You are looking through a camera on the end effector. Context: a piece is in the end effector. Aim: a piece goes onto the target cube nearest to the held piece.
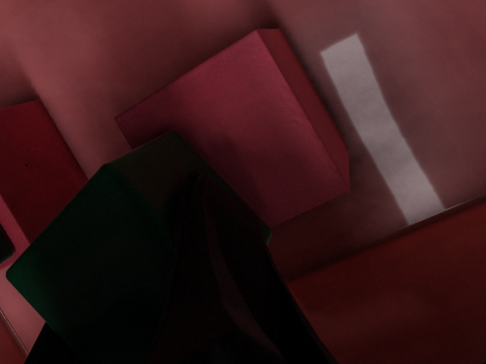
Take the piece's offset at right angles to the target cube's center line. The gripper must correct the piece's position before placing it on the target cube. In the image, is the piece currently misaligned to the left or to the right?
To the left

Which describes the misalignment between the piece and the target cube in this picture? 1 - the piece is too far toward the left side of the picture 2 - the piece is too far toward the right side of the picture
1

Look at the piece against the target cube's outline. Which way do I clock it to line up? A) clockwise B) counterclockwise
A

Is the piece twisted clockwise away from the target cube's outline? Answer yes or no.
No

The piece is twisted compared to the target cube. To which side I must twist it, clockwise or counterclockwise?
Clockwise

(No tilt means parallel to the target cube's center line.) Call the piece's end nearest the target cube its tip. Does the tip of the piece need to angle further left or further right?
Further left

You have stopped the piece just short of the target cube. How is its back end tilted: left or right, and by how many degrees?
Left, 2°

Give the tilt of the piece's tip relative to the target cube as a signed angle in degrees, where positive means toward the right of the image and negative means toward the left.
+2°

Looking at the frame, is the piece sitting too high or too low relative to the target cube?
Too low

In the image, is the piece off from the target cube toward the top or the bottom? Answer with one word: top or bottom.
bottom

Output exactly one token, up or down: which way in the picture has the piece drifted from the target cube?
down

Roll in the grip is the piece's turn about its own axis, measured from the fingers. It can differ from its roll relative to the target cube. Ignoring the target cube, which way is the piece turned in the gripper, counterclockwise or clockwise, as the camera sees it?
It's turned counterclockwise in the gripper.

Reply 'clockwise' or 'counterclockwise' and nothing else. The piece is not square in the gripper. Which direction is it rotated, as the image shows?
counterclockwise

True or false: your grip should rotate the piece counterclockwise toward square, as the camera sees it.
False
